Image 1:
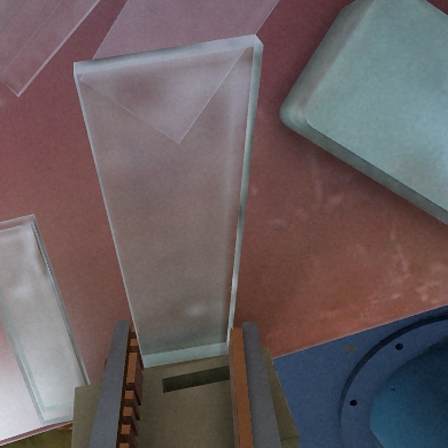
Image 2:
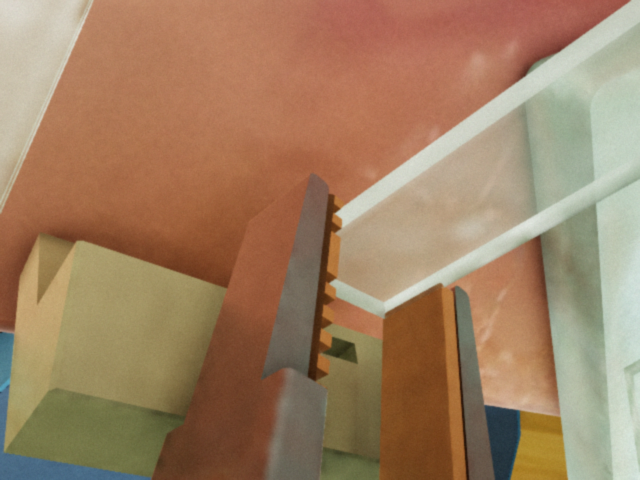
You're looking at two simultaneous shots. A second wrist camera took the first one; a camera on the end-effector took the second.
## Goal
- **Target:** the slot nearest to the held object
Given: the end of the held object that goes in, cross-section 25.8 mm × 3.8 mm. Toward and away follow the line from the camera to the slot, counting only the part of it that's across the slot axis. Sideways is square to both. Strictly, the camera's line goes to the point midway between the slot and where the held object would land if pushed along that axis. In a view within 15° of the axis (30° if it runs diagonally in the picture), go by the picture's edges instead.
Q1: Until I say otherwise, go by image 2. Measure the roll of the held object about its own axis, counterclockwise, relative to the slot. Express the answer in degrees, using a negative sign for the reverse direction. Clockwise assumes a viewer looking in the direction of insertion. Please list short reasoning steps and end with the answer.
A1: Across its leading end, its midline runs from [334, 278] to [336, 296]
Matched to the slot, that would run from [335, 278] to [336, 296]
So it's rolled about 1° counterclockwise
Answer: +1

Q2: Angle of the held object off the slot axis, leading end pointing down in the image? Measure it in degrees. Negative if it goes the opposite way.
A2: -9

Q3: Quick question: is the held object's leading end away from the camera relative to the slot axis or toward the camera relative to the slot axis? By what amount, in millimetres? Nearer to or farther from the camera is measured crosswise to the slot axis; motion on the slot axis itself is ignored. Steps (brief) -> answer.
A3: Image 2: leading end at [335, 287], slot at [300, 336]
Image 1: leading end at [185, 354], slot at [202, 377]
Let g be the gap along the axis, d the offset away from image 2's camera, and s the offset downward in image 2
s ≈ -2.1 mm
In image 2 it looks 10.3 mm out along the axis: 0.75 g + 0.66 d + 0.01 s = 10.3
In image 1 it looks -2.7 mm across the axis (right is positive): 0.73 d + 0.69 s = -2.7
Solving: g = 15.3 mm, d = -1.7 mm
Answer: Toward, 1.7 mm

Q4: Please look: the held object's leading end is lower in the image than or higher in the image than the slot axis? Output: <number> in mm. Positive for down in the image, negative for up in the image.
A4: -2.1

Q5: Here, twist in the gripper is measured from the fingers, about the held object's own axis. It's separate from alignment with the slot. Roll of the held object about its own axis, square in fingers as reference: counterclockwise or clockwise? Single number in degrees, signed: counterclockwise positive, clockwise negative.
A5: +11
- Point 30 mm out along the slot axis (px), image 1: [186, 324]
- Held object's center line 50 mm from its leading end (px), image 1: [177, 246]
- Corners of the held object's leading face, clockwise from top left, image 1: [142, 355], [226, 341], [230, 353], [144, 367]
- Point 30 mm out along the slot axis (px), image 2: [400, 242]
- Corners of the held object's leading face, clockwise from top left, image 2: [279, 252], [383, 302], [386, 319], [280, 270]
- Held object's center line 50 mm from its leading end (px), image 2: [591, 125]
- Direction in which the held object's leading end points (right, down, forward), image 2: [-0.68, 0.48, 0.56]
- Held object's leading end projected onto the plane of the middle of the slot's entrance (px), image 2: [288, 332]
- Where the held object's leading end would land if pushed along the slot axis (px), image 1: [194, 379]
